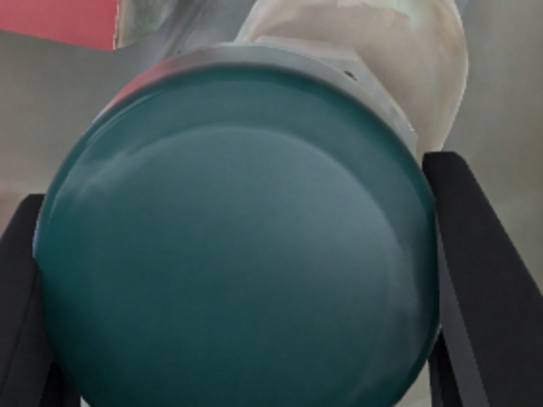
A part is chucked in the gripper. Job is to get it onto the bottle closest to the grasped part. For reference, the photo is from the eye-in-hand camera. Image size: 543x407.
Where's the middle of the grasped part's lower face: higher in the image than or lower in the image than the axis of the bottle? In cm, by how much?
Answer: 0.0 cm
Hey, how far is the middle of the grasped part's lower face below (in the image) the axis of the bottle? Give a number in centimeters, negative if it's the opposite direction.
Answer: 0.0
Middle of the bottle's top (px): [294, 171]
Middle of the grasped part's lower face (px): [243, 216]
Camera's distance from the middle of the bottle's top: 15.4 cm
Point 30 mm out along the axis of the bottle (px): [295, 234]
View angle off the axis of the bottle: 12°
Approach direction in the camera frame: [0.08, -0.13, 0.99]
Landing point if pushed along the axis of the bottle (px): [251, 168]
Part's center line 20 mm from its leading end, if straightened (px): [234, 272]
